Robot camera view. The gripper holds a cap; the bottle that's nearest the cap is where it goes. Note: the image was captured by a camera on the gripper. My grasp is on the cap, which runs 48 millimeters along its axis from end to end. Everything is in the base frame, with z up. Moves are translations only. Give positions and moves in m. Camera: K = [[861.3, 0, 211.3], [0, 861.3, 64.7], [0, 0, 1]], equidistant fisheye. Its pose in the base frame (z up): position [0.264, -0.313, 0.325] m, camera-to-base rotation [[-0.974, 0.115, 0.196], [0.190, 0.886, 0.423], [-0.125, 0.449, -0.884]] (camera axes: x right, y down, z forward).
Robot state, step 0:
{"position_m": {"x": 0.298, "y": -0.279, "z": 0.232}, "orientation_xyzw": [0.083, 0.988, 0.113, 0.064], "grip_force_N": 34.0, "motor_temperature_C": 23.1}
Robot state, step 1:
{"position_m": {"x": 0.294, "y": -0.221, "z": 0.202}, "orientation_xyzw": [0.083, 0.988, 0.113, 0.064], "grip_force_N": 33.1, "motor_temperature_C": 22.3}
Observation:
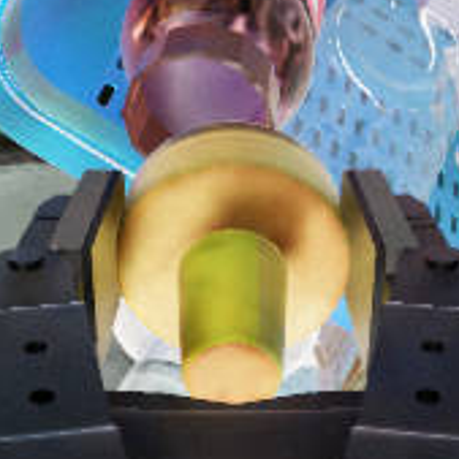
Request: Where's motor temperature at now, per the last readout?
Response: 22.3 C
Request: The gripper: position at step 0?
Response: {"x": 0.298, "y": -0.279, "z": 0.232}
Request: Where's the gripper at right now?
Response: {"x": 0.294, "y": -0.221, "z": 0.202}
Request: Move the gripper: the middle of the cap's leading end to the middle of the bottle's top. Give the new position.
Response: {"x": 0.306, "y": -0.222, "z": 0.166}
